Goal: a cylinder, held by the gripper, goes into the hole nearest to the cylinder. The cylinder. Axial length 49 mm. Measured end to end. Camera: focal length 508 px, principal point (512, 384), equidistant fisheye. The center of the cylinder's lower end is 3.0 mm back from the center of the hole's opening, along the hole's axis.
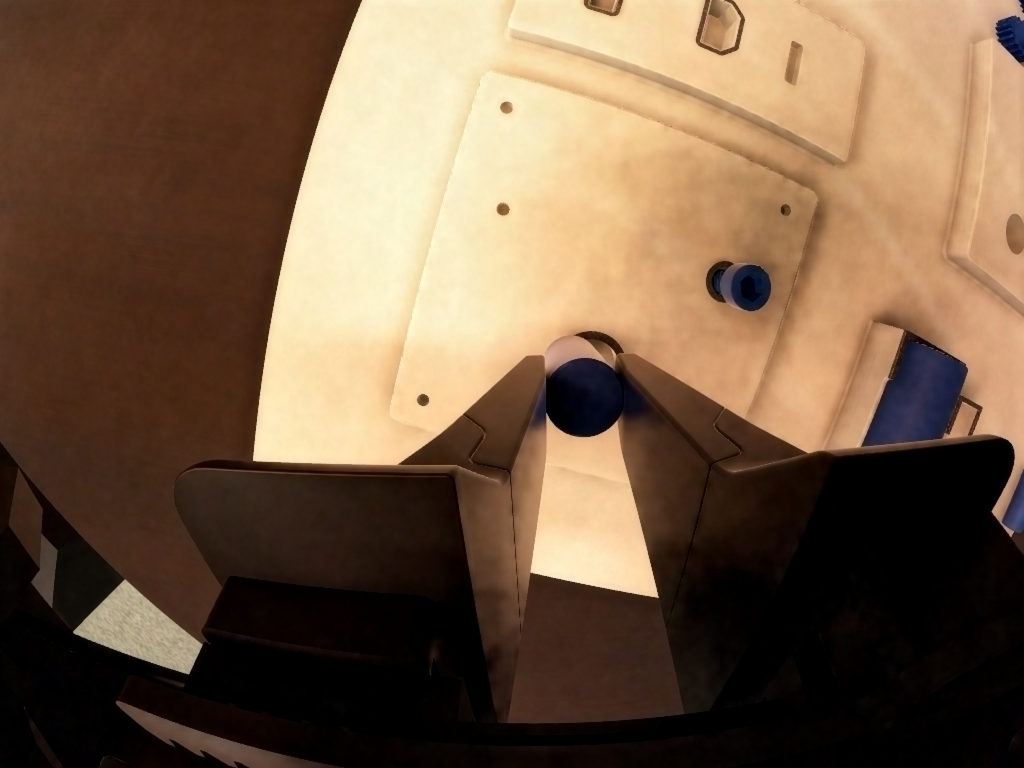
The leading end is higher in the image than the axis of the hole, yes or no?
yes
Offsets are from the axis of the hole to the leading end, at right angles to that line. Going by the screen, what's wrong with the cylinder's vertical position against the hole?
It's high
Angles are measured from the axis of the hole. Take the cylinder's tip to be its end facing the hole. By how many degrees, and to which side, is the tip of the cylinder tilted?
2.5° to the right
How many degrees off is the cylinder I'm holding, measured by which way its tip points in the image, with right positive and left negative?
2.5°
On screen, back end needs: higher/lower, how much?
Lower, 4.5°
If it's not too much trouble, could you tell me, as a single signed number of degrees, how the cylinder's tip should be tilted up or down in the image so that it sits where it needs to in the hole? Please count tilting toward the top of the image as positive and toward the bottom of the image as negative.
+4.5°
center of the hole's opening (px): (590, 367)
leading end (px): (570, 362)
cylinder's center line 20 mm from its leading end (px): (575, 374)
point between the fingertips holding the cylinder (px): (574, 377)
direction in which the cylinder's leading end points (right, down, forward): [0.05, -0.18, 0.98]
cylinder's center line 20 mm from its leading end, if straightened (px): (578, 380)
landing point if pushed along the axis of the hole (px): (569, 360)
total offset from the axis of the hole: 6.7 mm
